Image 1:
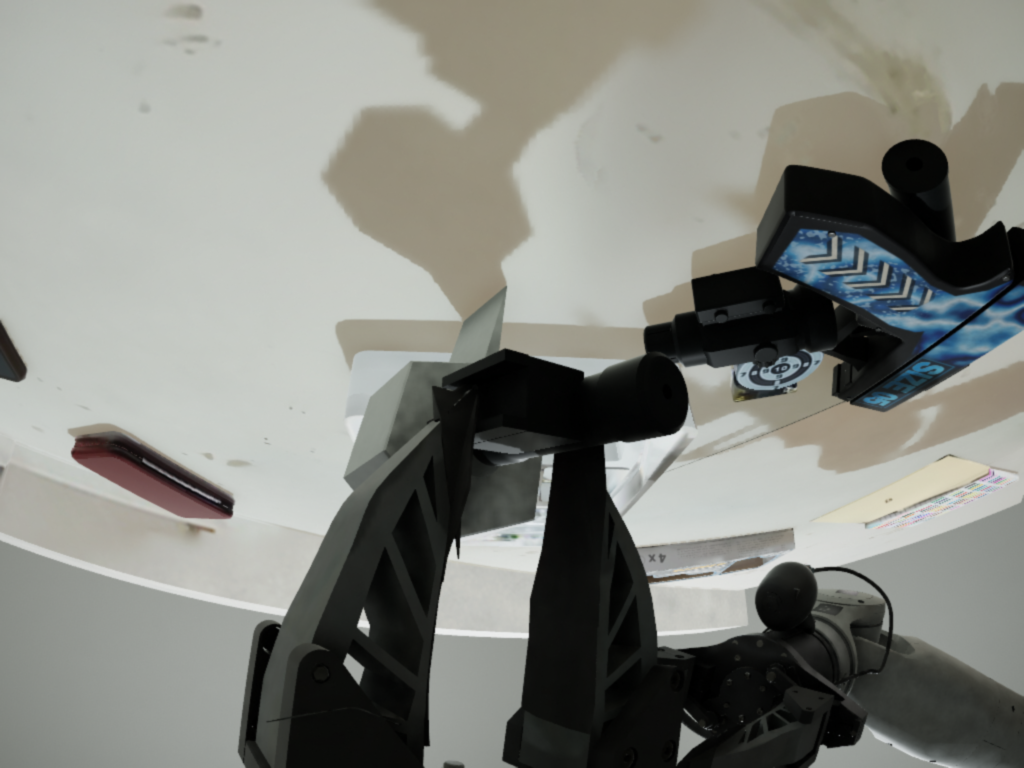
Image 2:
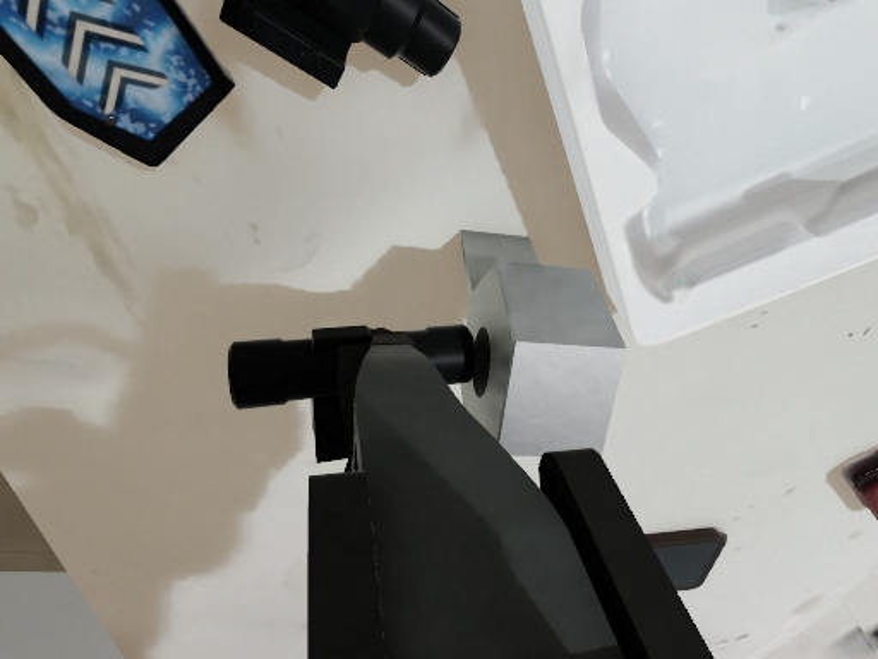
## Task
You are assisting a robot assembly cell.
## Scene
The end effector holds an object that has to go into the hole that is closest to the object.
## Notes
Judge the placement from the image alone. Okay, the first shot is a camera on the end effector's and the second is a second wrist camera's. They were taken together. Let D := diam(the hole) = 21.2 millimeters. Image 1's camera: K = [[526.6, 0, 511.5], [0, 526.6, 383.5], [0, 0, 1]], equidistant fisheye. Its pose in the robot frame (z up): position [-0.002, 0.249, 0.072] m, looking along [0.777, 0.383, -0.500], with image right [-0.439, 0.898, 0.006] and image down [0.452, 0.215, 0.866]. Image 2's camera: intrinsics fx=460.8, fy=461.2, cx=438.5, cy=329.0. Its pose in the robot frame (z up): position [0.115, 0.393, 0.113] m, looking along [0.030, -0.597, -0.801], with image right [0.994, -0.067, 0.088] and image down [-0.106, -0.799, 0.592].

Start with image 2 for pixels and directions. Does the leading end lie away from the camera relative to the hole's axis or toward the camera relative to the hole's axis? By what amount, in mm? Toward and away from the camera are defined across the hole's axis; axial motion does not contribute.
toward, 0.9 mm

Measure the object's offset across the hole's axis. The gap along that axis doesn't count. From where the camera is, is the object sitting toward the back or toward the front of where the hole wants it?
front

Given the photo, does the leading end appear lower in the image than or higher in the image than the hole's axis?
higher

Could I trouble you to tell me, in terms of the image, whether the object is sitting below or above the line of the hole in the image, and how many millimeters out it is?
Above, 2.4 mm

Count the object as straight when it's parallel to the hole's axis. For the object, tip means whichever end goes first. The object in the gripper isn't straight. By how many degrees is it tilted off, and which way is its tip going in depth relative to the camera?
8°, tip away from the camera

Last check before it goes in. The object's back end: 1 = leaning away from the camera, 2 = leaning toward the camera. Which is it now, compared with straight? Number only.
2
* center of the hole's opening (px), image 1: (474, 442)
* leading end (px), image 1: (490, 436)
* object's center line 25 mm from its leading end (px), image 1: (545, 423)
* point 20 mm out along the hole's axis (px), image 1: (517, 418)
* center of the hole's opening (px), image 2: (480, 362)
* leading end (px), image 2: (467, 352)
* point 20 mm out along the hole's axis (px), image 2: (414, 358)
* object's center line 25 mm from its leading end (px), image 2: (383, 361)
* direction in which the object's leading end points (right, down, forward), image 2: [0.95, -0.08, 0.30]
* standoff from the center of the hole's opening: 4.5 mm
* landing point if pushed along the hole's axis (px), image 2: (481, 353)
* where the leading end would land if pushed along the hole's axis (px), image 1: (481, 441)
